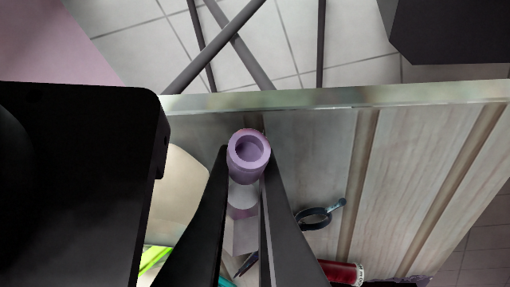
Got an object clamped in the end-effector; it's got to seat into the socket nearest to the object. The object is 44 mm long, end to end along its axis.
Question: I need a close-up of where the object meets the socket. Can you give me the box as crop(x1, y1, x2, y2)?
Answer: crop(90, 10, 340, 260)
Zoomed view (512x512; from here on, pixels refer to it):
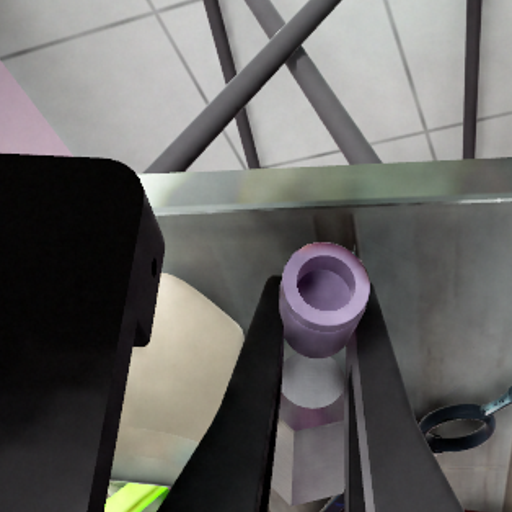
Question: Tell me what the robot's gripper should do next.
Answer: Tilt the object's rear end 26° away from the camera, pivoting on its leading end. Move the object 2 mm toward the camera. Then guide it straight in.
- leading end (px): (315, 327)
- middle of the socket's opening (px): (311, 378)
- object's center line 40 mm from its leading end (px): (325, 287)
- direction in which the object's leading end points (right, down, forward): [-0.06, 0.22, 0.97]
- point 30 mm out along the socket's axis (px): (317, 295)
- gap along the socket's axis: 17 mm
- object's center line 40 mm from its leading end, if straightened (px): (326, 186)
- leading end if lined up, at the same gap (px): (314, 333)
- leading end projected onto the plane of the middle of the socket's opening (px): (312, 372)
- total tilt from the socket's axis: 26°
